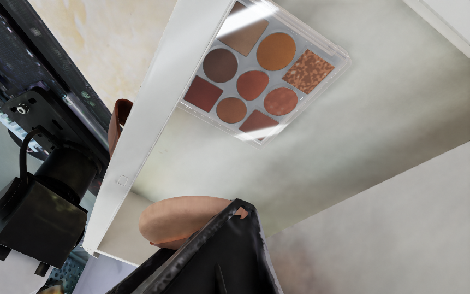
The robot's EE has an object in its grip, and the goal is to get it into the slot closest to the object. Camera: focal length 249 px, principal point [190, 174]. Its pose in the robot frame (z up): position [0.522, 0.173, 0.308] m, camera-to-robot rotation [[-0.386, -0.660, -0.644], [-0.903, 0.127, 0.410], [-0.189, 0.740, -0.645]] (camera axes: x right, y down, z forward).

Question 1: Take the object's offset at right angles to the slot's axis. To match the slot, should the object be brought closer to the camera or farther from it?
Farther
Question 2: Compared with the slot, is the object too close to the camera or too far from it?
Too close
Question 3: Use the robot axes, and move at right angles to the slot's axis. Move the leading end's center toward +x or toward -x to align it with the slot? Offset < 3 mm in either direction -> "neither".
-x
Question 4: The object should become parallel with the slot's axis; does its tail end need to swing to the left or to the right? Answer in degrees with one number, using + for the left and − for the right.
10
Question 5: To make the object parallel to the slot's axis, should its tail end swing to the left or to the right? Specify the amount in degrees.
10 degrees left
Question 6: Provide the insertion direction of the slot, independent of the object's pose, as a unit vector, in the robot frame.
[0.00, 0.00, -1.00]
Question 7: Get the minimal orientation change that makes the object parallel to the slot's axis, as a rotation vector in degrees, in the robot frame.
[-5, 11, 0]
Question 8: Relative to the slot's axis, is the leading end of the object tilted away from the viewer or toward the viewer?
toward
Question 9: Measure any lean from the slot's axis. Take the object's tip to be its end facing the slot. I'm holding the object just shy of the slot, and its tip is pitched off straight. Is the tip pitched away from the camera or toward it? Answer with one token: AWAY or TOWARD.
TOWARD
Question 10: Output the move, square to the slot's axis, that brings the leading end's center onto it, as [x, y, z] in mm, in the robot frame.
[-11.1, 4.0, 0.0]
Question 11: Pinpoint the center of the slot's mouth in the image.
[201, 214]
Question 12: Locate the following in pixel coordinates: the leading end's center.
[197, 219]
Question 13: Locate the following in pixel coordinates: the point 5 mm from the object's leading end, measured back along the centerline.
[197, 228]
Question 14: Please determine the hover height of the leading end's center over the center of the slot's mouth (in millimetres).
10.6
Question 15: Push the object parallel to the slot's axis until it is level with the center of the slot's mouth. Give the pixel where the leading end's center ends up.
[201, 202]
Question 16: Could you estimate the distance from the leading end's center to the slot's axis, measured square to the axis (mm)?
11.8
